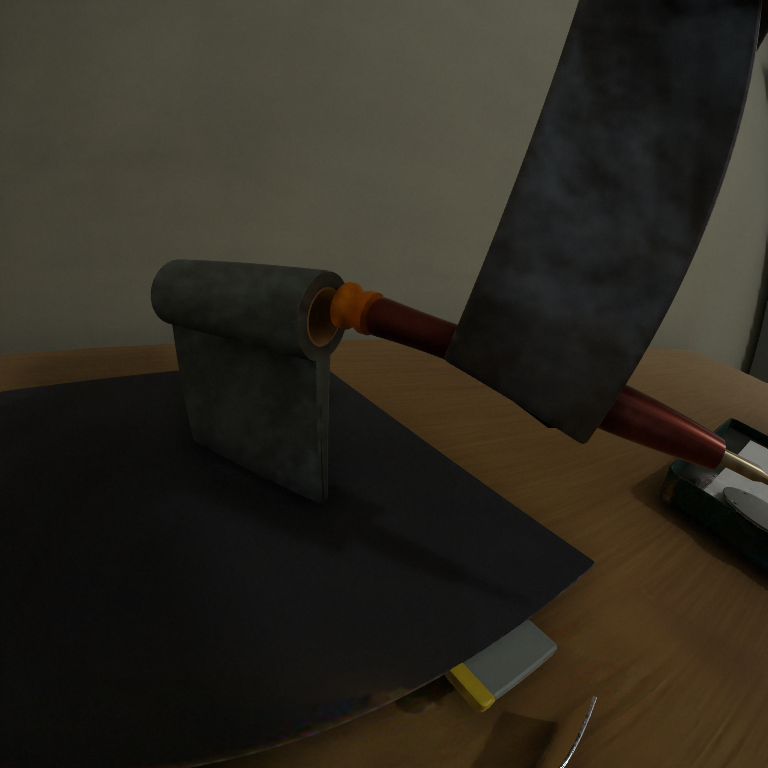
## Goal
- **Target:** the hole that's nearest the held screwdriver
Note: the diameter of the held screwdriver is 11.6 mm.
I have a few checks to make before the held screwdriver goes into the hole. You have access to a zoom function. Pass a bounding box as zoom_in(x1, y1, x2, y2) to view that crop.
zoom_in(280, 220, 510, 450)
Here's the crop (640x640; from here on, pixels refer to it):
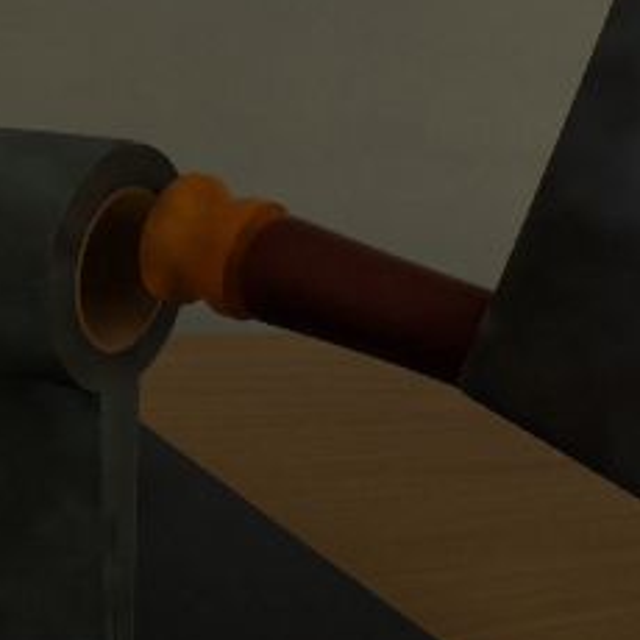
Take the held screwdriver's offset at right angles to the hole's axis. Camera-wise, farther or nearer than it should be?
Farther
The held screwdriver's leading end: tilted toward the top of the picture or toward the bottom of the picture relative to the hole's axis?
Up
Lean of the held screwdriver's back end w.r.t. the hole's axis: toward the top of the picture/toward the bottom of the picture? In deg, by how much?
Down, 7 deg
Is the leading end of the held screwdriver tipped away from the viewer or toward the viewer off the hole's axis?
Away
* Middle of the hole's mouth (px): (126, 269)
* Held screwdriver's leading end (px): (177, 234)
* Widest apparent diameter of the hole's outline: 156 px
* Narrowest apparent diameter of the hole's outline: 84 px
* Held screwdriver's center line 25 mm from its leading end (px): (431, 322)
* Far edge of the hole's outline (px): (165, 275)
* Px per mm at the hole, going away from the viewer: 6.3
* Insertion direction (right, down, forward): [-0.90, -0.24, 0.37]
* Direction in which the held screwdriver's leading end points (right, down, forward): [-0.83, -0.37, 0.42]
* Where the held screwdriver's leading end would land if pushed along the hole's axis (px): (155, 230)
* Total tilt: 8 deg
